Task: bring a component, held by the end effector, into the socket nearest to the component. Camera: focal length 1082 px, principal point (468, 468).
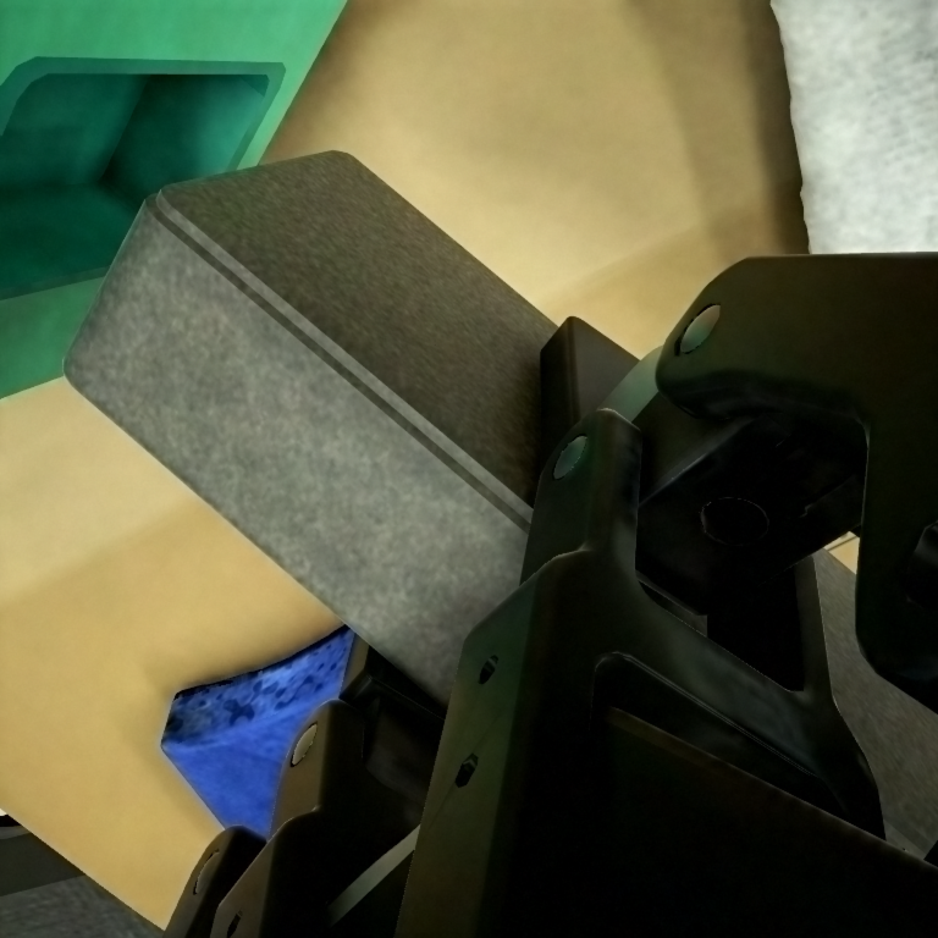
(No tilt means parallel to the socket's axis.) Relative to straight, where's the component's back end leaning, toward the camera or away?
It's leaning away from the camera.
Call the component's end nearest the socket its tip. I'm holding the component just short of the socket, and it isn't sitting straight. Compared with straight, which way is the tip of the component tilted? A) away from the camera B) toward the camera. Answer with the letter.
B
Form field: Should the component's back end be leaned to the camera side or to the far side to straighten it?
The back end should be leaned 2° to the camera side.
